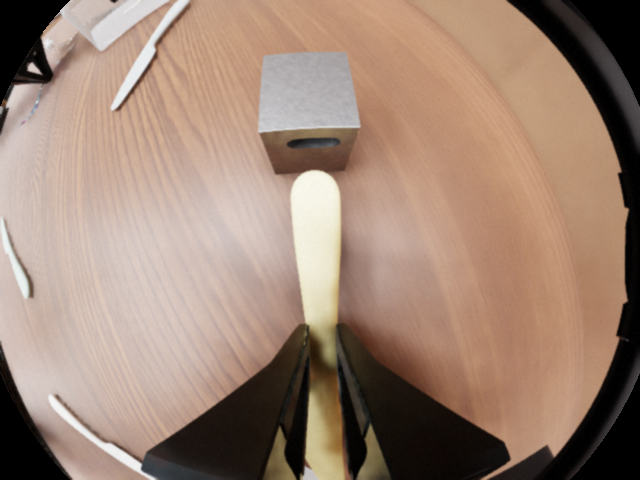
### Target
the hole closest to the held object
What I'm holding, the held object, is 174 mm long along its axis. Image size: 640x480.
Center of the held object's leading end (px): [314, 171]
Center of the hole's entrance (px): [313, 143]
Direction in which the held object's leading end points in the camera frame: [-0.06, -0.98, 0.16]
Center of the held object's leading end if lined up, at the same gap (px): [314, 159]
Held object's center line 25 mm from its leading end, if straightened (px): [317, 223]

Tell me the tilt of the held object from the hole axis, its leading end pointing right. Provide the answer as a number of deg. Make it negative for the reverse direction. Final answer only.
0.6

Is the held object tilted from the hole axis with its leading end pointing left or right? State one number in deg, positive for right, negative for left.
0.6

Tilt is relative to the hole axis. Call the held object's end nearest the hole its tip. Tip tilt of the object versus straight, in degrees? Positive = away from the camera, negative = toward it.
+3.9°

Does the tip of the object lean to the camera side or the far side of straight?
It leans to the far side, by 3.9°.

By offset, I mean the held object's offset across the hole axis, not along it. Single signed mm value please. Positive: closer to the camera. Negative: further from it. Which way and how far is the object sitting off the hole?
-12.9

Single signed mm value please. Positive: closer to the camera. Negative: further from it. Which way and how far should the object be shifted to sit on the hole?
12.9

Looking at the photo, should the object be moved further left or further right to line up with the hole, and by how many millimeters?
Further right, 0.7 mm

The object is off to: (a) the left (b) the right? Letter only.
a
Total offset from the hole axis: 12.9 mm
